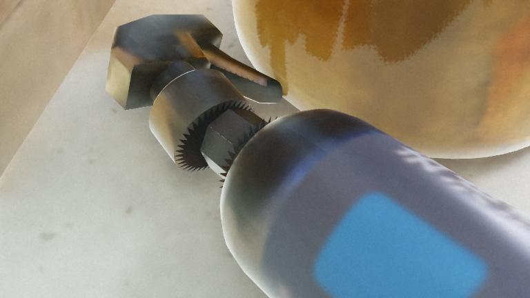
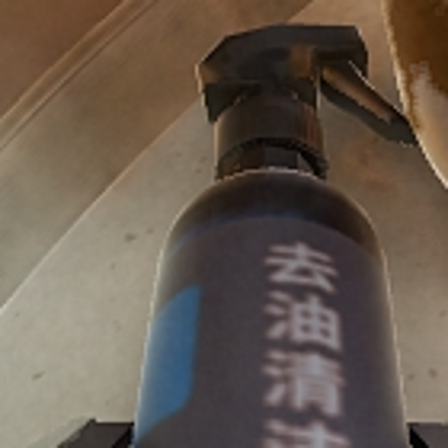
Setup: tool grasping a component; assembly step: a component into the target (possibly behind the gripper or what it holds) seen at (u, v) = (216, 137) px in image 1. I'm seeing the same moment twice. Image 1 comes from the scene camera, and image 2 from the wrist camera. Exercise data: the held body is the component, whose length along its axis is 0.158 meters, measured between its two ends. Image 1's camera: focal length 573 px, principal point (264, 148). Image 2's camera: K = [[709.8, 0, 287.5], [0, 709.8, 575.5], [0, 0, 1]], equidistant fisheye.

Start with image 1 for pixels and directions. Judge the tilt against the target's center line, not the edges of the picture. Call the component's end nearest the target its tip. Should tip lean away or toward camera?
toward
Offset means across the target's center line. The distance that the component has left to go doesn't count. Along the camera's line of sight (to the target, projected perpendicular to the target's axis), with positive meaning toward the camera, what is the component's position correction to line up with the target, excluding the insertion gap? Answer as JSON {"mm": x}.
{"mm": -3.0}
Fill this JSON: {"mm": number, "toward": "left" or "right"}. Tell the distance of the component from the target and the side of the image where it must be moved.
{"mm": 2.8, "toward": "left"}
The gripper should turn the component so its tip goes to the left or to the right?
So the tip goes to the right.
